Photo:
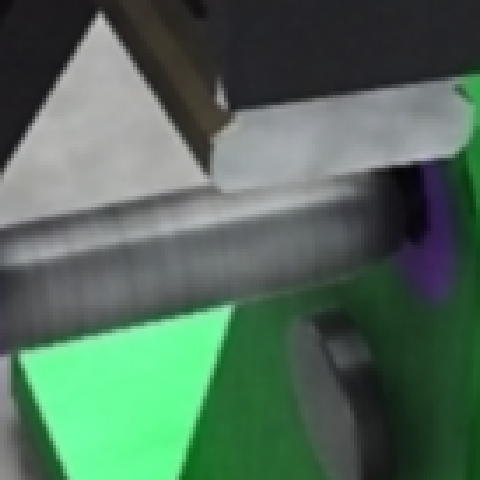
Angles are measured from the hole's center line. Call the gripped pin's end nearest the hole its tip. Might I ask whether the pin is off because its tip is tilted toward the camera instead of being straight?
No
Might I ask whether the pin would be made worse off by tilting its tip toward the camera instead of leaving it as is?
No
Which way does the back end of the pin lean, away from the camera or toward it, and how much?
Toward the camera, 4 degrees.
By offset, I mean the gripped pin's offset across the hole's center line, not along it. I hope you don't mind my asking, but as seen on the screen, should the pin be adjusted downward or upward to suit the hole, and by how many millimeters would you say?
Upward, 2 mm
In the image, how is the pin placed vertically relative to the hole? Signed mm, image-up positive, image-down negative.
-2 mm
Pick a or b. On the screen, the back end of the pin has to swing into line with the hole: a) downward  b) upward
a
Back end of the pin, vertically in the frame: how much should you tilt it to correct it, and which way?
5°, down
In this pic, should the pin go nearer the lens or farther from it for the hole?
Nearer
